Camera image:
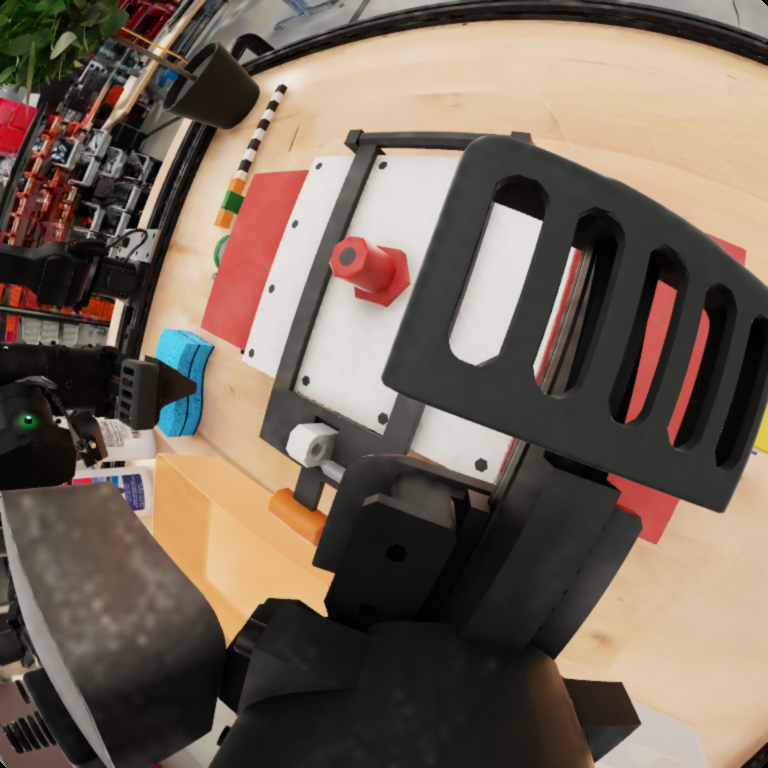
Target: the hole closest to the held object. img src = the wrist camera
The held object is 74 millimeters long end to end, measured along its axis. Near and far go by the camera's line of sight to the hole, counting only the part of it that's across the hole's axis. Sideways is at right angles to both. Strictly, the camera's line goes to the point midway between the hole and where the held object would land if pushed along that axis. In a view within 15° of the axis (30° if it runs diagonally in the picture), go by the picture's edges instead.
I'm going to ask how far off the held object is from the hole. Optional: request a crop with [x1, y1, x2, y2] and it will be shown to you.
[300, 400, 400, 500]
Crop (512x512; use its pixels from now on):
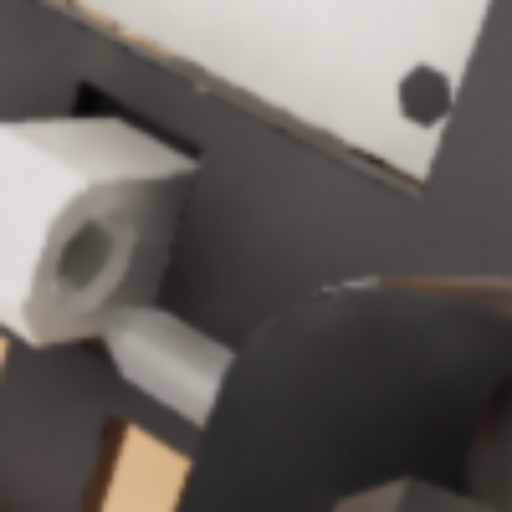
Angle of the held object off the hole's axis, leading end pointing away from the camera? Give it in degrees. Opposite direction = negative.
1
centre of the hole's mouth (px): (94, 261)
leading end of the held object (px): (109, 321)
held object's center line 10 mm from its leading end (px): (195, 375)
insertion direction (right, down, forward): [-0.81, -0.35, 0.48]
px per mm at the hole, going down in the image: 11.5
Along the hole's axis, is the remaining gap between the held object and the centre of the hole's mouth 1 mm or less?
no
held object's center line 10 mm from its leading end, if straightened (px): (196, 375)
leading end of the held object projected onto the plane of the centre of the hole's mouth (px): (80, 303)
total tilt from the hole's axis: 1 degree
